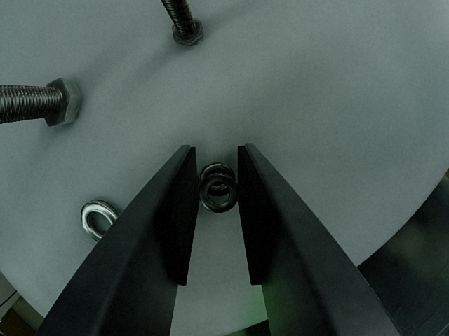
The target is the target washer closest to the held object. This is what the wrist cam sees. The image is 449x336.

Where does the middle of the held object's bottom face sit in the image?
[218, 192]
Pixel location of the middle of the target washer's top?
[217, 180]
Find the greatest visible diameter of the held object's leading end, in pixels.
40 px
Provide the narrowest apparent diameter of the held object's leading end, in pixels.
39 px
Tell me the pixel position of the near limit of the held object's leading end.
[220, 172]
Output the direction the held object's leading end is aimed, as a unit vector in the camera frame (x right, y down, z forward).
[-0.02, -0.09, 1.00]
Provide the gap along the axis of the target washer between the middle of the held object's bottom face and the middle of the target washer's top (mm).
12.2 mm
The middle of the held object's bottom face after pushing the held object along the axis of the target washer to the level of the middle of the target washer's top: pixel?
[219, 184]
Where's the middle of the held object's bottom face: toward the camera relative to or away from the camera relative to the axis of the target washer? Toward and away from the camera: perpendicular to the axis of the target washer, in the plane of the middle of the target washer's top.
Away
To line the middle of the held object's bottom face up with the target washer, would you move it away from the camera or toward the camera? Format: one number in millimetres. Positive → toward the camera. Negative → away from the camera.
2.3
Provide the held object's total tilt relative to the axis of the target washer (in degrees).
10 deg
